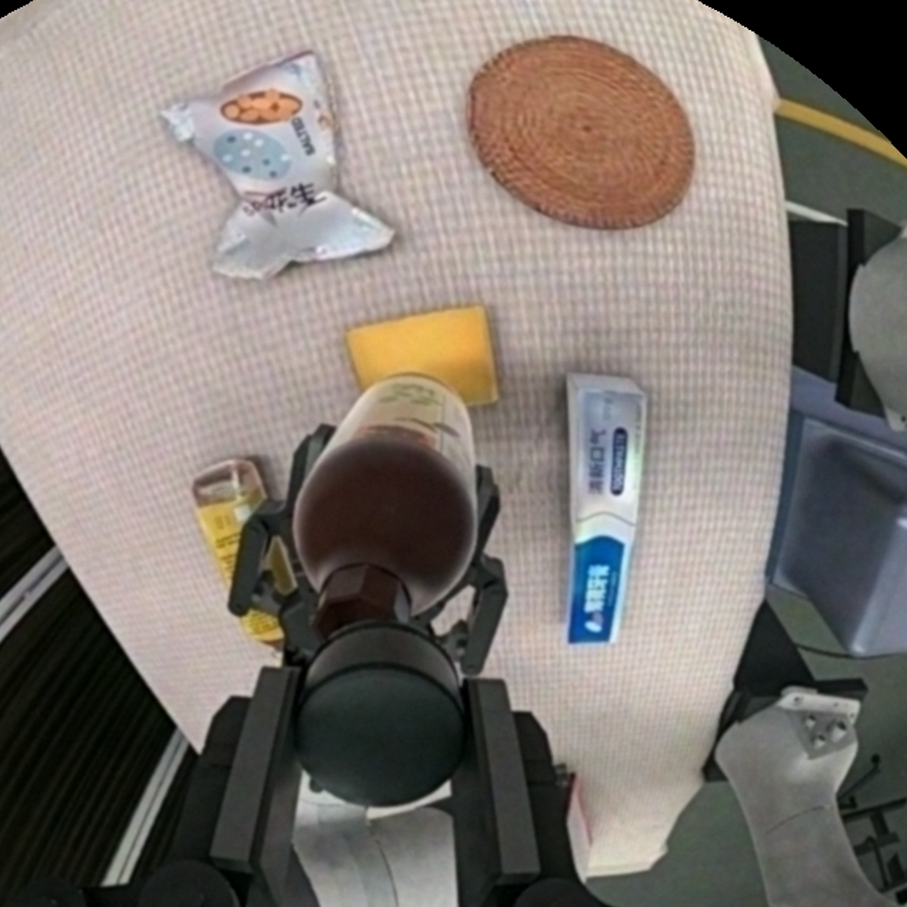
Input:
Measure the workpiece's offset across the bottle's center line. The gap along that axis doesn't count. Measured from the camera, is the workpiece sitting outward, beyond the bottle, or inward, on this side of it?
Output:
Inward
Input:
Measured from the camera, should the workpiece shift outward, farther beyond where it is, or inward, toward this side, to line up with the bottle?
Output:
Outward
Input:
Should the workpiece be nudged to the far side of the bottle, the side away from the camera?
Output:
Yes
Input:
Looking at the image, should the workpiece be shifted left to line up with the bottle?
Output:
Yes
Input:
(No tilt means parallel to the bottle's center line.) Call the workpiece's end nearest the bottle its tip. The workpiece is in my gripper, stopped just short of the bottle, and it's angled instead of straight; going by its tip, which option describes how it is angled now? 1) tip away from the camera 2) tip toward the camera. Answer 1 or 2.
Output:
1
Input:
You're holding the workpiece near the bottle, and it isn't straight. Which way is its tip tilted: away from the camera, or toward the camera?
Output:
away
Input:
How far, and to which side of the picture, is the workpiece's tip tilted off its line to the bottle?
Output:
2° to the left
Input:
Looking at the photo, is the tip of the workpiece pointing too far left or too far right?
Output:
It's pointing too far left.
